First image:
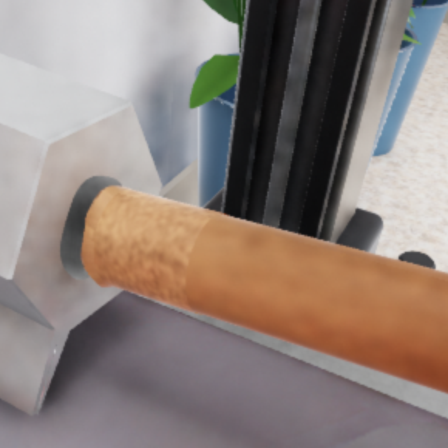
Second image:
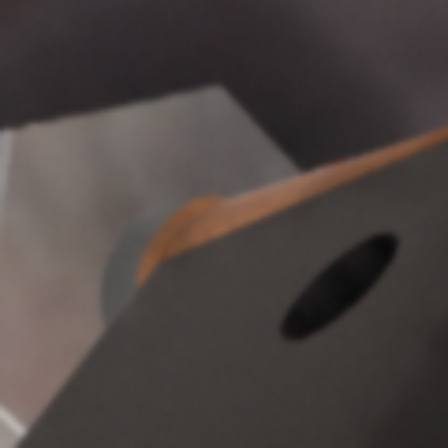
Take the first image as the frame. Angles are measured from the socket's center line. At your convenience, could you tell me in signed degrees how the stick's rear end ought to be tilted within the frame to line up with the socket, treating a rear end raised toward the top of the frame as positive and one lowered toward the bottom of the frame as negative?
-6°
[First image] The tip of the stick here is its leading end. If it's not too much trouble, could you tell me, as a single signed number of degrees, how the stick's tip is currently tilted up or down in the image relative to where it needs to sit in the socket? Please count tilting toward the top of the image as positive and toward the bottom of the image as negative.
-6°
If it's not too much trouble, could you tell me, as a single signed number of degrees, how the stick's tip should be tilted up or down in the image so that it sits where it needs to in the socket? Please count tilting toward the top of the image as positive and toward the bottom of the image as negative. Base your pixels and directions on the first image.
+6°
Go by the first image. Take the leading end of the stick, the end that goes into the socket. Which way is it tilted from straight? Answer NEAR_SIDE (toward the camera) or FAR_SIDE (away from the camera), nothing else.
FAR_SIDE
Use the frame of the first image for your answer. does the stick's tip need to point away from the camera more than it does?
no
